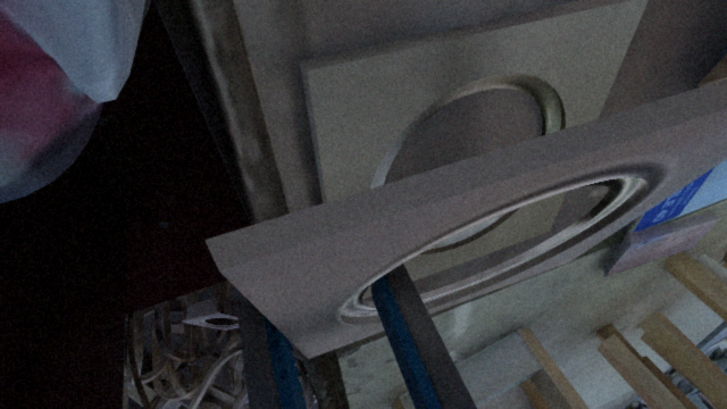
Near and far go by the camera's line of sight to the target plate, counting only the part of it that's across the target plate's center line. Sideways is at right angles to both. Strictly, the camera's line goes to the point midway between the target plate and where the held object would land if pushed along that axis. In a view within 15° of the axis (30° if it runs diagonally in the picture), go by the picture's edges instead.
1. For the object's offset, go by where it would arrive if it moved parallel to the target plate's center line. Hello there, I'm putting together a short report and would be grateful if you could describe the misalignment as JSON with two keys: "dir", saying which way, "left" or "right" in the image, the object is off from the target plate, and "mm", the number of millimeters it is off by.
{"dir": "left", "mm": 13.3}
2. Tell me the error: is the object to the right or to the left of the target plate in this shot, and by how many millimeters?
To the left, 13.3 millimeters
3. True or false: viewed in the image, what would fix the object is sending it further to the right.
True
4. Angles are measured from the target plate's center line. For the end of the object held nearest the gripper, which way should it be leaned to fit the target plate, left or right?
right
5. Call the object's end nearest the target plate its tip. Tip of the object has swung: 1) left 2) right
2
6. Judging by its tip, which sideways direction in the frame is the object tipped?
Right
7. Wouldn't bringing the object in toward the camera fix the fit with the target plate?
No
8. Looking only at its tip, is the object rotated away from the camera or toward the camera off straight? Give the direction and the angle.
Toward the camera, 15°
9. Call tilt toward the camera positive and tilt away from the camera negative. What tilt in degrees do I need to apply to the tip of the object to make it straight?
-15°
